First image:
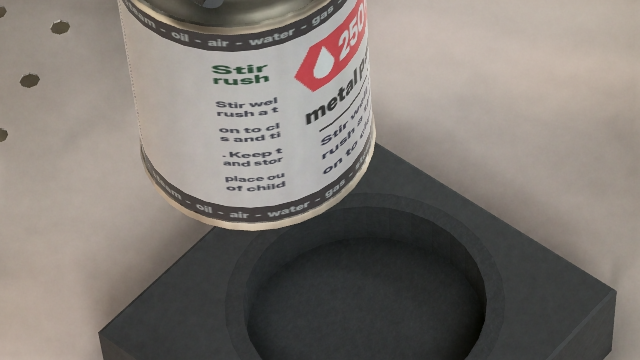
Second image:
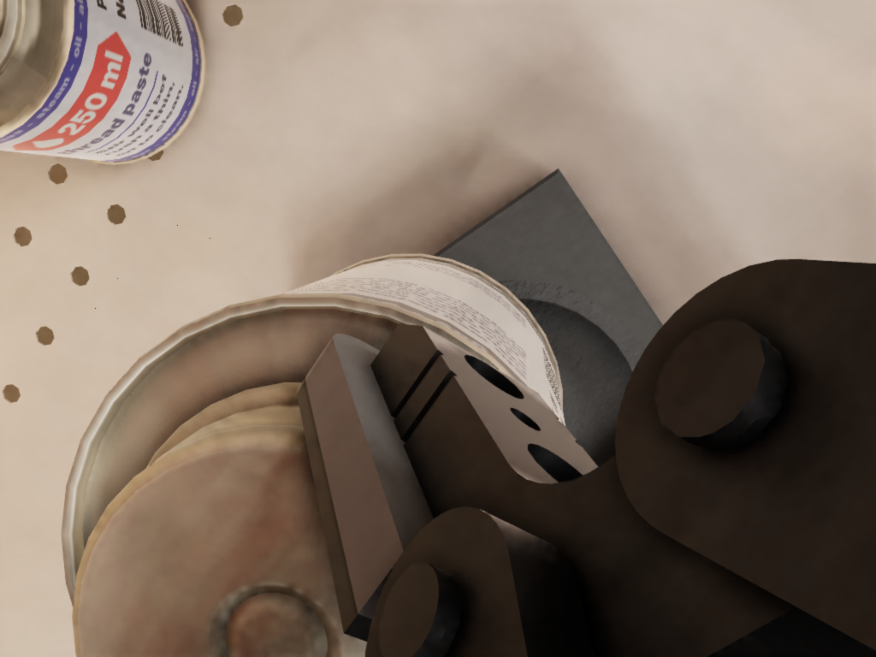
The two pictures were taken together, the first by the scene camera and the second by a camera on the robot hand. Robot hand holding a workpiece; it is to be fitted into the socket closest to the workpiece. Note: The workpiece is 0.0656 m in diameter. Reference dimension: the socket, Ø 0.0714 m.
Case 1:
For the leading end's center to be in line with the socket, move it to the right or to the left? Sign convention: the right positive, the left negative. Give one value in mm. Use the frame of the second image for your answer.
23.7
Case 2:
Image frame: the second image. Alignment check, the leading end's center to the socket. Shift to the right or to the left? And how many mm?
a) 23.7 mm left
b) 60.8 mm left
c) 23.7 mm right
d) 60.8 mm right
c
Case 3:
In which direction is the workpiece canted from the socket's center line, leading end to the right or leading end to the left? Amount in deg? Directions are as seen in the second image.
0.4 degrees right
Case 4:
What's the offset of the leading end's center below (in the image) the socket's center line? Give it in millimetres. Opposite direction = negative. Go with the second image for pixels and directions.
-19.5
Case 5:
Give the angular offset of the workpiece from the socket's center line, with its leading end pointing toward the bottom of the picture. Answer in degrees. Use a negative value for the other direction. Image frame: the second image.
0.2
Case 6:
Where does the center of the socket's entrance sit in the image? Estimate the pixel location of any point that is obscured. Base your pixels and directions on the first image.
(364,301)
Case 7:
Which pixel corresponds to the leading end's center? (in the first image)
(257,138)
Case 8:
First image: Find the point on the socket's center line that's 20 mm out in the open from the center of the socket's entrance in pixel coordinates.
(362,259)
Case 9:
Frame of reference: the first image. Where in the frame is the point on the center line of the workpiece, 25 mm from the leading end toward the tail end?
(251,78)
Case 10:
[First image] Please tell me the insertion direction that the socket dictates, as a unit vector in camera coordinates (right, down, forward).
[0.04, 0.63, 0.77]
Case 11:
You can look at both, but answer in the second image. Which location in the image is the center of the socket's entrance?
(518,419)
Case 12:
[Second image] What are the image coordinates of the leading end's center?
(411,403)
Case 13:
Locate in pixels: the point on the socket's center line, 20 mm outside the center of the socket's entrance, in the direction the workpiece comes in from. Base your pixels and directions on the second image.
(518,438)
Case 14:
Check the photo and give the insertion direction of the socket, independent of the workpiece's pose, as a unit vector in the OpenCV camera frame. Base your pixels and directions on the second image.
[0.10, -0.16, 0.98]
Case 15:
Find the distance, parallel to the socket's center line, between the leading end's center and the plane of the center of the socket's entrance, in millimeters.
59.9 mm
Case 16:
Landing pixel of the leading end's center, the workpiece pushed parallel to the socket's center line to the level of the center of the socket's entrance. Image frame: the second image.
(438,352)
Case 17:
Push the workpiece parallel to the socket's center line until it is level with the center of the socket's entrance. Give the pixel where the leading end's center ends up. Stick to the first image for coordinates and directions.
(270,269)
